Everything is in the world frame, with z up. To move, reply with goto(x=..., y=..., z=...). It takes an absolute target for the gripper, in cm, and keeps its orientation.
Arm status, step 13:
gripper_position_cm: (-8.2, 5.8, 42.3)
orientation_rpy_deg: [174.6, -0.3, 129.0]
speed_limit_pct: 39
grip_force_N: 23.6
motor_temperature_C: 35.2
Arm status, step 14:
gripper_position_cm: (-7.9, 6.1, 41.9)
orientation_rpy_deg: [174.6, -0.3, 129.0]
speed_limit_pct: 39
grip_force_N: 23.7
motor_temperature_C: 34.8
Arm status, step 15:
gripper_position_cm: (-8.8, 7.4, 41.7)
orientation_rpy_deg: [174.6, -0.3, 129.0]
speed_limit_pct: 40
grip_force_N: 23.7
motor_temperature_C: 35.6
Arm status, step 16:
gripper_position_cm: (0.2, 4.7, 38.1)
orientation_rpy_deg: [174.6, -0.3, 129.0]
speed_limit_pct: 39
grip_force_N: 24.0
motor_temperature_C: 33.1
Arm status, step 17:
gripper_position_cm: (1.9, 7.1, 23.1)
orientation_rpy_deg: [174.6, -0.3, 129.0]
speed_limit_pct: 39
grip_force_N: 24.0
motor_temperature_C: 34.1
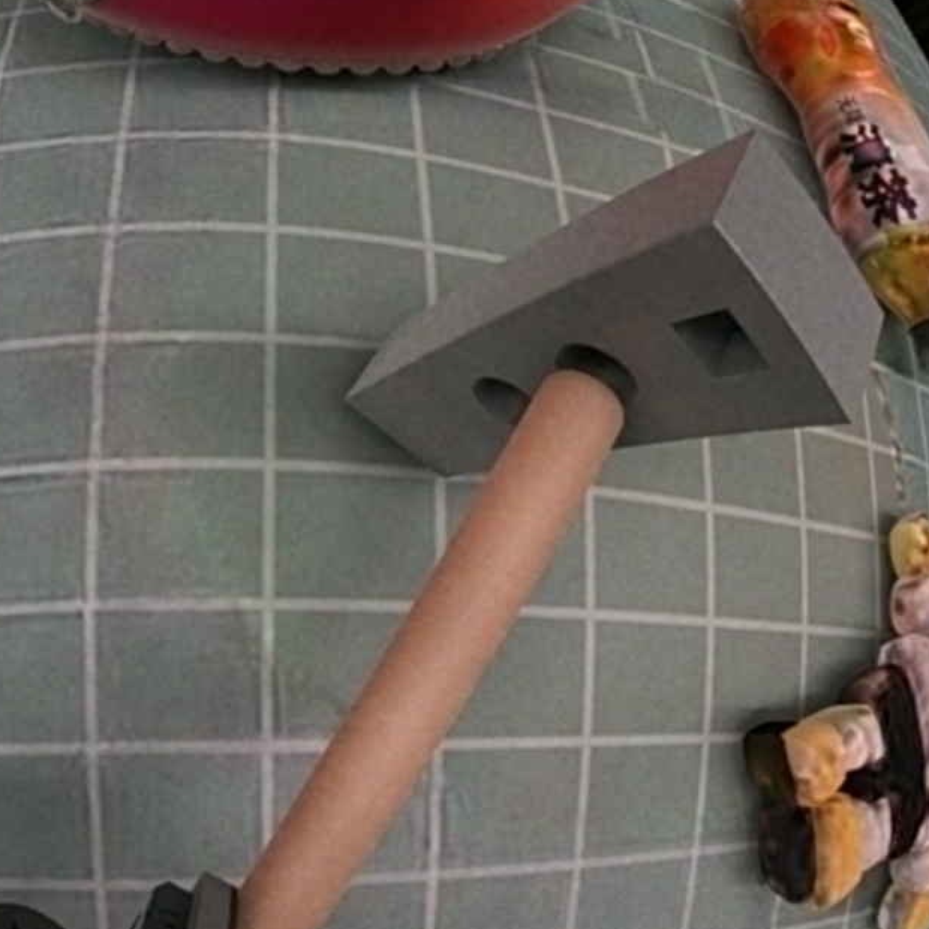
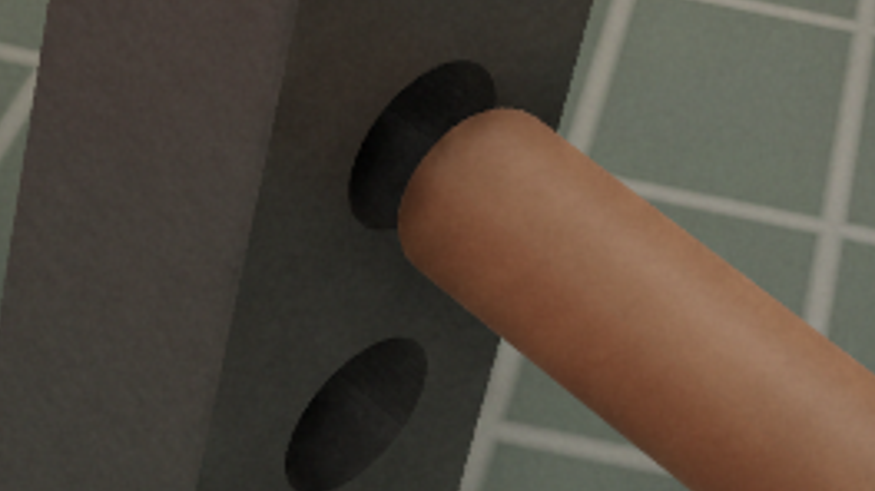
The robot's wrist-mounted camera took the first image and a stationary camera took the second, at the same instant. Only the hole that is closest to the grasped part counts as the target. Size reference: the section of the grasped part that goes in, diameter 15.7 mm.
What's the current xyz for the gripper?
(1.9, 7.1, 23.1)
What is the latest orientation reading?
[174.6, -0.3, 129.0]
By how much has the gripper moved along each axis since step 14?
(9.8, 1.0, -18.8)
